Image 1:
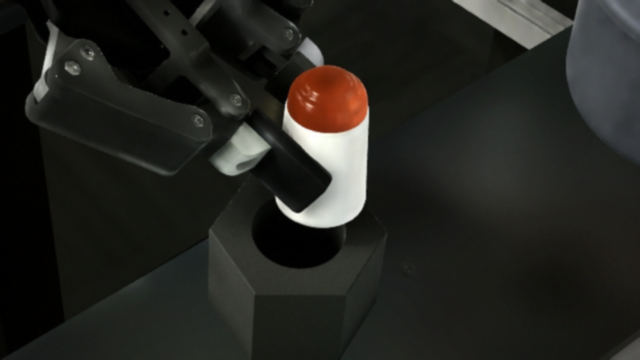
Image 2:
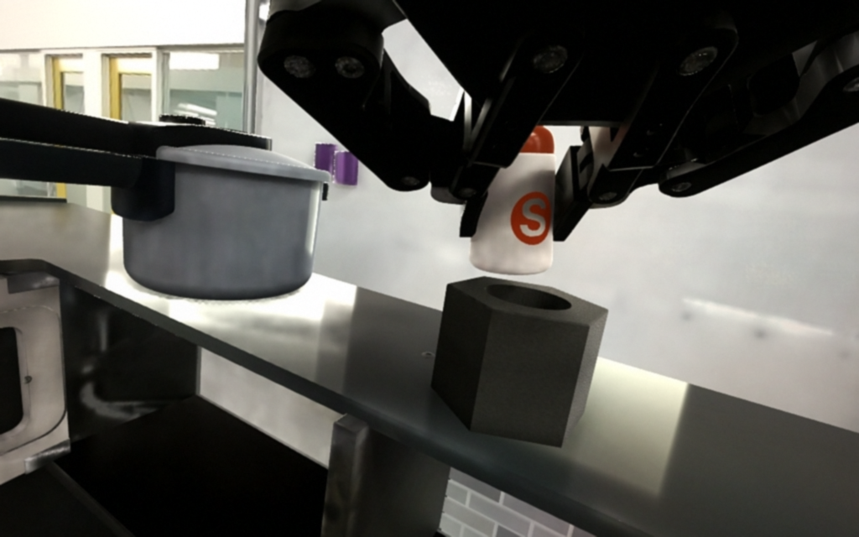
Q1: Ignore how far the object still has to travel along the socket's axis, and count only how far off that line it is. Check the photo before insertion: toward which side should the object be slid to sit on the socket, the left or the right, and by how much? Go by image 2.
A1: The right, 9.6 mm

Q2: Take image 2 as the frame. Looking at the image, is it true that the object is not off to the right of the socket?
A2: Yes

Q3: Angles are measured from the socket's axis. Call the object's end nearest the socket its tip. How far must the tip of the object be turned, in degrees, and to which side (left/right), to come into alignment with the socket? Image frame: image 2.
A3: 7 degrees, left

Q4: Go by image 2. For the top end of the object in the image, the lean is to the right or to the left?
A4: left

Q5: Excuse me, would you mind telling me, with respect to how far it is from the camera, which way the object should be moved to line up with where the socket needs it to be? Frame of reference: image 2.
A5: Nearer the camera

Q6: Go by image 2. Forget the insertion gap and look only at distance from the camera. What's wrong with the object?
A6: Too far from the camera.

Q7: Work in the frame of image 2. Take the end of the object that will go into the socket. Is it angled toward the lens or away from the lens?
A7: Away from the lens

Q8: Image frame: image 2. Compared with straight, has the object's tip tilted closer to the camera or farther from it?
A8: Farther from the camera.

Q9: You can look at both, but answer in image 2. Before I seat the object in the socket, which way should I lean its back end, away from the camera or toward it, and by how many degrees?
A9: Away from the camera, by 5 degrees.
